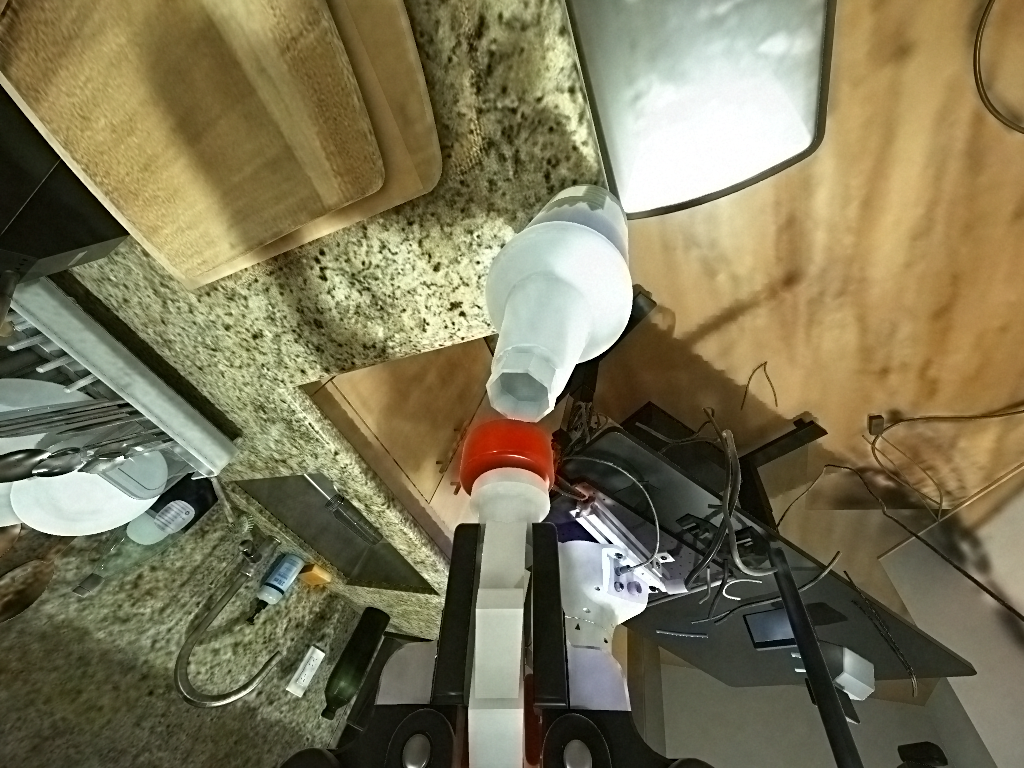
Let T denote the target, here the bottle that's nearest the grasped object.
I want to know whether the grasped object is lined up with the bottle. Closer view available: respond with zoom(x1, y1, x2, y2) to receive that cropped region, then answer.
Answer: zoom(210, 248, 730, 768)
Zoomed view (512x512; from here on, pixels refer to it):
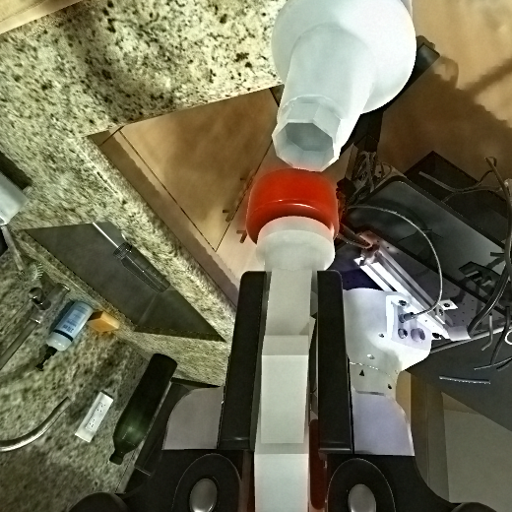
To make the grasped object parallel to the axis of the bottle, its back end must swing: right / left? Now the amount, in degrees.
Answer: 13° left
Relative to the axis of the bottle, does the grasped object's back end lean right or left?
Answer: Right
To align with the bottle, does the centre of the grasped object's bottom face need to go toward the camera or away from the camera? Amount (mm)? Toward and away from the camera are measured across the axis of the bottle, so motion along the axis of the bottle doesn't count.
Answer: 13.8 mm toward
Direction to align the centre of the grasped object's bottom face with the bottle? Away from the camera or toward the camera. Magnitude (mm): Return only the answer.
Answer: 13.8 mm toward
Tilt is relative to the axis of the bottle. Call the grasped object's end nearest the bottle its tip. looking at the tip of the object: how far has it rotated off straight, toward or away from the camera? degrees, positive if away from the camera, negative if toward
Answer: +4°
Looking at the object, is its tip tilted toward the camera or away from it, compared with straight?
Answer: away
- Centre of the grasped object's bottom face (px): (292, 200)
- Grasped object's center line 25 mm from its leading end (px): (291, 258)
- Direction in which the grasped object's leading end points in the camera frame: [0.01, -0.60, 0.80]
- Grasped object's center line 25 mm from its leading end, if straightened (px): (272, 256)
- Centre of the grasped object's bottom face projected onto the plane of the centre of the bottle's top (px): (302, 172)
